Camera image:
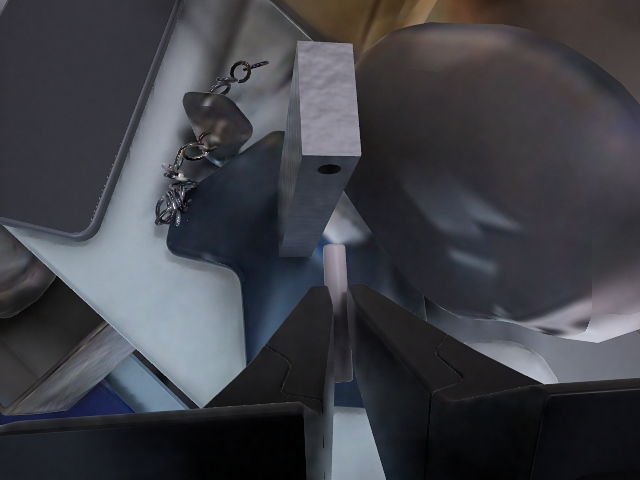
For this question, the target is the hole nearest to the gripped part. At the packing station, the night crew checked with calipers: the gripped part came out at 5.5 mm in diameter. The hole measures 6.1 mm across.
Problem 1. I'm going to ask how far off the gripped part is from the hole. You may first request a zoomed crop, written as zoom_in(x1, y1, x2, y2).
zoom_in(220, 100, 490, 370)
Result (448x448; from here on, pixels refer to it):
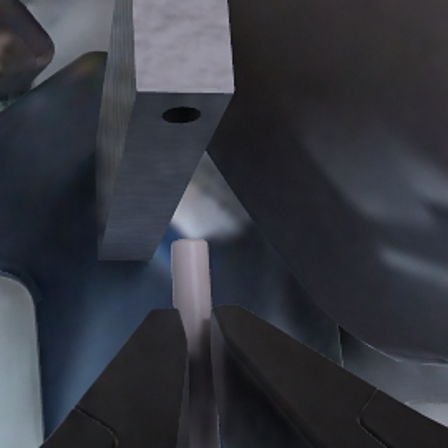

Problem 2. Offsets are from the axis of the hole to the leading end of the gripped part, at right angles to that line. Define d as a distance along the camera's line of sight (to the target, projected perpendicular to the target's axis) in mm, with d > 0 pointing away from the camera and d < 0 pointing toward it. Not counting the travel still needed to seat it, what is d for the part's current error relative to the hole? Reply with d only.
1.7

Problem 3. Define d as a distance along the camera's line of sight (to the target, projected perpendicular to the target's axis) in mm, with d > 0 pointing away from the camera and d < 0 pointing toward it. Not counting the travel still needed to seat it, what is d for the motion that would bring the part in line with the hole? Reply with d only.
-1.7

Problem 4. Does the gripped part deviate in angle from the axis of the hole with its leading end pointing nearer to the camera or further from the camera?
Nearer

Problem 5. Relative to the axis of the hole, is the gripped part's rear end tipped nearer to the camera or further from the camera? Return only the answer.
Further

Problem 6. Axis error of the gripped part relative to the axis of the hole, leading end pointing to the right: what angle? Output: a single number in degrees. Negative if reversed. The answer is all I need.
0

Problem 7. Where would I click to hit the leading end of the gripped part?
(188, 241)

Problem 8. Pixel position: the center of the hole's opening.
(181, 115)

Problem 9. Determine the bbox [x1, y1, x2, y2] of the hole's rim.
[161, 106, 201, 123]

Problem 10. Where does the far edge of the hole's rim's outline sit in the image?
(182, 123)

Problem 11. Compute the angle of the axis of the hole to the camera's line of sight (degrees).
66

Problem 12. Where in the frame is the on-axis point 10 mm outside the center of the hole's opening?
(185, 175)

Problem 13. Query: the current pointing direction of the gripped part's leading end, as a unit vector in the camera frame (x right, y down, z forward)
[-0.05, -0.98, 0.20]

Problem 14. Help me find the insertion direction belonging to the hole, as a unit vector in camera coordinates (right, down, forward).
[-0.05, -0.96, 0.27]

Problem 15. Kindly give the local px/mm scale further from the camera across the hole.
2.7

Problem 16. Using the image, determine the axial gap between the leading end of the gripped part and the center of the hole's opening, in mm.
19.9

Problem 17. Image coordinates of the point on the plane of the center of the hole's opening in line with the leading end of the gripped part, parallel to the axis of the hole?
(181, 119)

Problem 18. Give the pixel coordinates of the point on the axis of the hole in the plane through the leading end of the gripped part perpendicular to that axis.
(188, 238)

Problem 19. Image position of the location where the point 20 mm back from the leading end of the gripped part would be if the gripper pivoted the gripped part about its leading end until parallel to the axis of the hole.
(196, 375)
